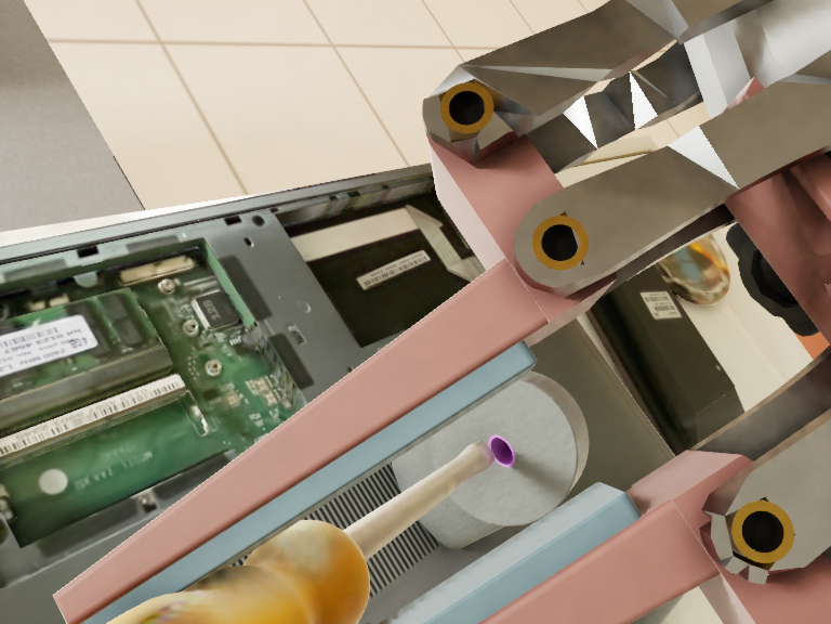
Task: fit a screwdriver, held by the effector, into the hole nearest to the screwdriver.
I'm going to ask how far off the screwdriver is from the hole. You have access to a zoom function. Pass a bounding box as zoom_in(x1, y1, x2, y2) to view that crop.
zoom_in(430, 390, 540, 500)
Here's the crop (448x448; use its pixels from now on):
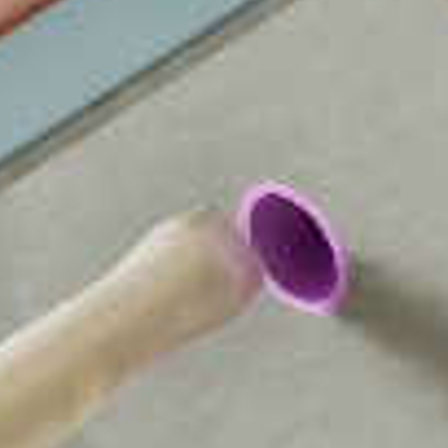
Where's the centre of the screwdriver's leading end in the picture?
[239, 243]
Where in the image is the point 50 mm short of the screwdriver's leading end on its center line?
[78, 367]
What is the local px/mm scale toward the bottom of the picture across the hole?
12.6
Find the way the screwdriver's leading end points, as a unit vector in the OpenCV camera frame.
[0.29, 0.02, 0.96]
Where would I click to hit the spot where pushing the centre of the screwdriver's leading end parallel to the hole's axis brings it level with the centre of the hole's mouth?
[252, 234]
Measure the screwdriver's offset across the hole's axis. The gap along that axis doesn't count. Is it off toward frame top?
Yes
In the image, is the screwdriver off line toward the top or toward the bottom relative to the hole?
Toward the top
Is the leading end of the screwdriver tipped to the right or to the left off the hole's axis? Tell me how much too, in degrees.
left, 4 degrees
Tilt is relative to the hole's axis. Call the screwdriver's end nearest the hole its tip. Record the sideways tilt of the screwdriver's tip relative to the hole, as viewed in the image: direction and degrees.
Left, 4°
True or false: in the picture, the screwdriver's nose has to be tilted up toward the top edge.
True
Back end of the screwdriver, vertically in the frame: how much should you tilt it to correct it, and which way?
2°, down
